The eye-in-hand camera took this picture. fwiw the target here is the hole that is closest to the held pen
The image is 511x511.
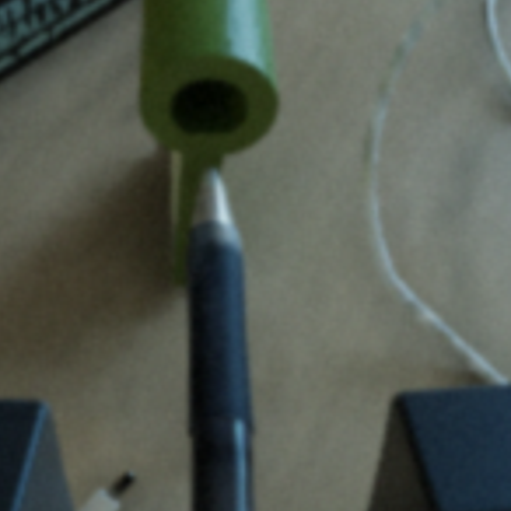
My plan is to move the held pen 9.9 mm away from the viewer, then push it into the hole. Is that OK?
Not yet. That move goes the wrong way. Shift the held pen 9.9 mm toward the viewer. Then push it straight in.
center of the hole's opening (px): x=209, y=109
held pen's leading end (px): x=210, y=172
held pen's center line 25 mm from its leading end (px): x=212, y=274
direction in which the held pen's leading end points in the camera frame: [-0.01, -0.63, 0.77]
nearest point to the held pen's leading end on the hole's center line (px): x=210, y=136
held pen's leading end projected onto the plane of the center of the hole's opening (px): x=209, y=145
